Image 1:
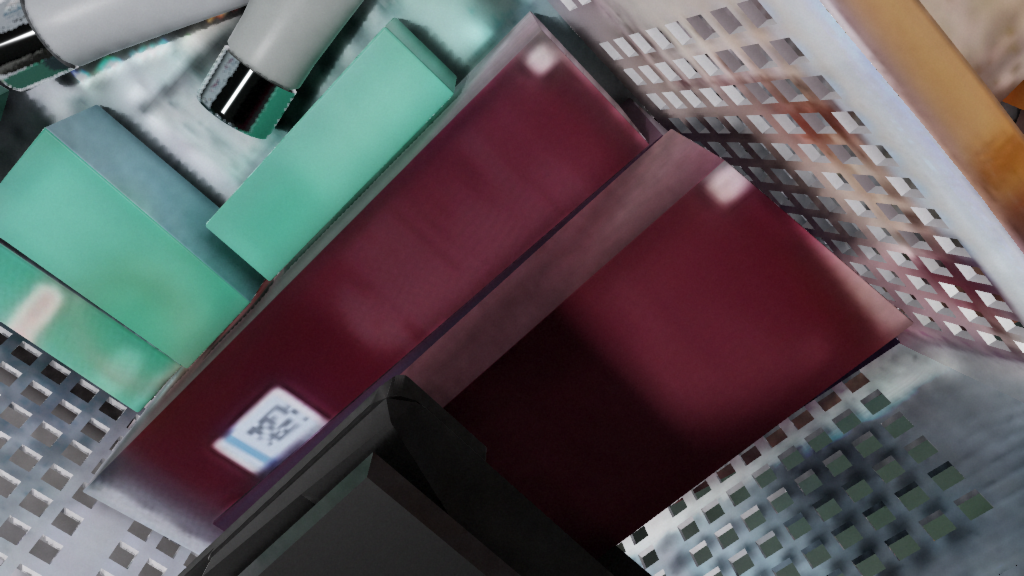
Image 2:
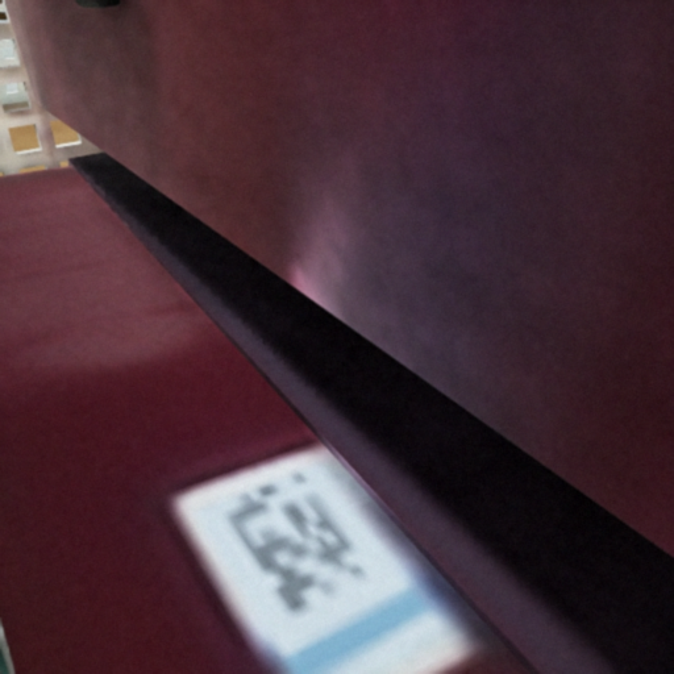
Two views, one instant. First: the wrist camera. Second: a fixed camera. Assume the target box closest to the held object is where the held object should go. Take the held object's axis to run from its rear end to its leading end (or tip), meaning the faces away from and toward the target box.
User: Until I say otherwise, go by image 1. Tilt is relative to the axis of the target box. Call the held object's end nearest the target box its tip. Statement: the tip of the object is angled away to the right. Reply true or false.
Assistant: true
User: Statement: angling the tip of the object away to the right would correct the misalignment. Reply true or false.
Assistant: false
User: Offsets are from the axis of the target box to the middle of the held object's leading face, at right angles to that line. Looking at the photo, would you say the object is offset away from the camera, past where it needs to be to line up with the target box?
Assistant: No
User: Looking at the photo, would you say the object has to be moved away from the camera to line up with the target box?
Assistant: Yes
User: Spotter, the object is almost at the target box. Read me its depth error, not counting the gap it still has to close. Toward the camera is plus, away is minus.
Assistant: +5 mm
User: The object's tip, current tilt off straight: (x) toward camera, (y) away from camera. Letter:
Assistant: y
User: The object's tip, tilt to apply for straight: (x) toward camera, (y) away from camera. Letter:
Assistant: x
